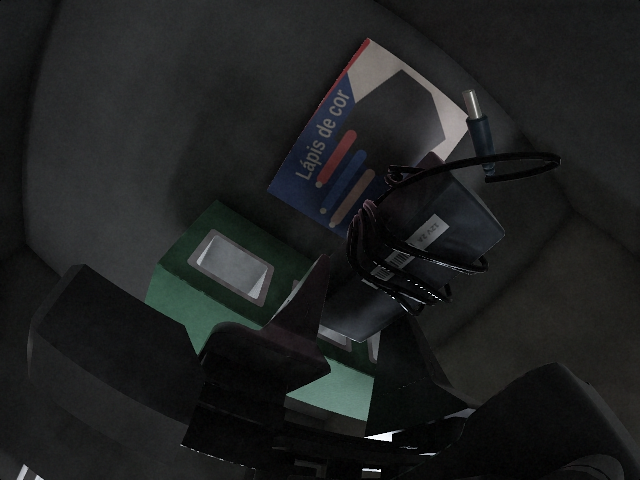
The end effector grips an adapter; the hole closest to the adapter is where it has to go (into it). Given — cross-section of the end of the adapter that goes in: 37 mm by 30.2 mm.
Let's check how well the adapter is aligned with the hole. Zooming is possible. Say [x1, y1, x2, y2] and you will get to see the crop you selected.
[190, 120, 550, 480]
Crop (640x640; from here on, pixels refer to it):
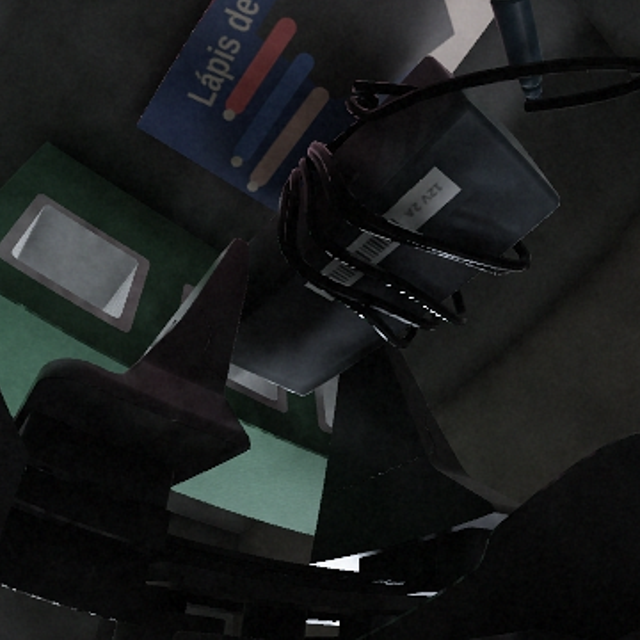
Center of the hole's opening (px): [234, 347]
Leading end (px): [257, 337]
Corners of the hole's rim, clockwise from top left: [193, 293], [275, 340], [277, 402], [183, 355]
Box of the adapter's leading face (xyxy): [199, 276, 303, 399]
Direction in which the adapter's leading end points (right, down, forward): [-0.56, 0.63, 0.53]
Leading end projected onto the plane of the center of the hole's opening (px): [223, 368]
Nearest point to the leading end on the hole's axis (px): [267, 316]
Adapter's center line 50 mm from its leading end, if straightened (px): [373, 225]
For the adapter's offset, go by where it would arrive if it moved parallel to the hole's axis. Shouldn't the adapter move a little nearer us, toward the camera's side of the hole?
No
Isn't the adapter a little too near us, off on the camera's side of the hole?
Yes
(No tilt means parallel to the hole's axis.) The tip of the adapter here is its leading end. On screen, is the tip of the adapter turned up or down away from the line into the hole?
up
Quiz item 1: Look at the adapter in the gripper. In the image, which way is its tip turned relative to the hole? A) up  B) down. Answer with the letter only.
A
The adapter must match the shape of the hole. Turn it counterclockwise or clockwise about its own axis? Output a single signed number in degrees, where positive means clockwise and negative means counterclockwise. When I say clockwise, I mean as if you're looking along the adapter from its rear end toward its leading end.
1
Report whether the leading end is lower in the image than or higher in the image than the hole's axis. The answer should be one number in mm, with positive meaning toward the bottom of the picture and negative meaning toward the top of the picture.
2.9
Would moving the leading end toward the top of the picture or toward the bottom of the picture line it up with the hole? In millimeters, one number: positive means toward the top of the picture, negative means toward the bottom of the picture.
2.9
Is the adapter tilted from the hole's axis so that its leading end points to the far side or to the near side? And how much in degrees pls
Far side, 7°
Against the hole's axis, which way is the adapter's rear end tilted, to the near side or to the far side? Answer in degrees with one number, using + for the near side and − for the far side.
7
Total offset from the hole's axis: 13.1 mm
